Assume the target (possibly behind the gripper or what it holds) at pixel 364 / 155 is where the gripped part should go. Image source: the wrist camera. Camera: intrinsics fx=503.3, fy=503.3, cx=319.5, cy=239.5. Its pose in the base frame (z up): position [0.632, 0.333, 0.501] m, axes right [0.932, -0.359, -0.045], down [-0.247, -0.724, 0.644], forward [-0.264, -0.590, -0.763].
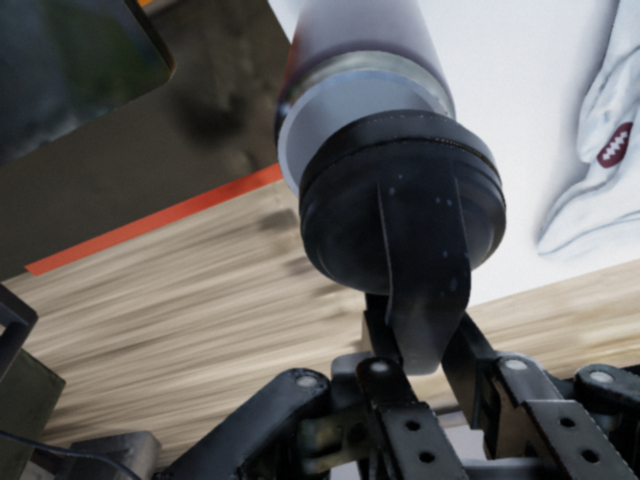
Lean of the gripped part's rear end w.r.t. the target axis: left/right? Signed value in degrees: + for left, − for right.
-1

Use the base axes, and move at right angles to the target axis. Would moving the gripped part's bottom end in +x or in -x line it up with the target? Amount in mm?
11.4 mm -x

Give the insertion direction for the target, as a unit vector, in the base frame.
[0.00, 0.00, -1.00]

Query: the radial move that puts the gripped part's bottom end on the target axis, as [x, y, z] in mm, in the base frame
[-11.4, 2.0, 0.0]

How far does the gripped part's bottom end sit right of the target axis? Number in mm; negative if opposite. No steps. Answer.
11.5

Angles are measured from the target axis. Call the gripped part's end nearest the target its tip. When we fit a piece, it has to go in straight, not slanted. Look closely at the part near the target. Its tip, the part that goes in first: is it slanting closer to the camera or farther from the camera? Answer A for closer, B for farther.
A

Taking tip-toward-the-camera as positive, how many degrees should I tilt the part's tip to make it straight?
-14 degrees

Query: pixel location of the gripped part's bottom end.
(394, 177)

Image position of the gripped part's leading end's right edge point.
(481, 167)

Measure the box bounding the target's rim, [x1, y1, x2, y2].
[285, 78, 445, 218]

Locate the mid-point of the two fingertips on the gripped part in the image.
(410, 335)

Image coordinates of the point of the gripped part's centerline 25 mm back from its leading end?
(400, 226)

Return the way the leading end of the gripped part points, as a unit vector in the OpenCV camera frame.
[-0.01, -0.80, 0.59]

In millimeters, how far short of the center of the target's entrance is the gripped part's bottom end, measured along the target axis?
20.6 mm

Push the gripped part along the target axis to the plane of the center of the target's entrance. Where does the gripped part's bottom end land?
(391, 151)

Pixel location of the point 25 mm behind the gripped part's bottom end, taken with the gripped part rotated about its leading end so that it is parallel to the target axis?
(398, 214)
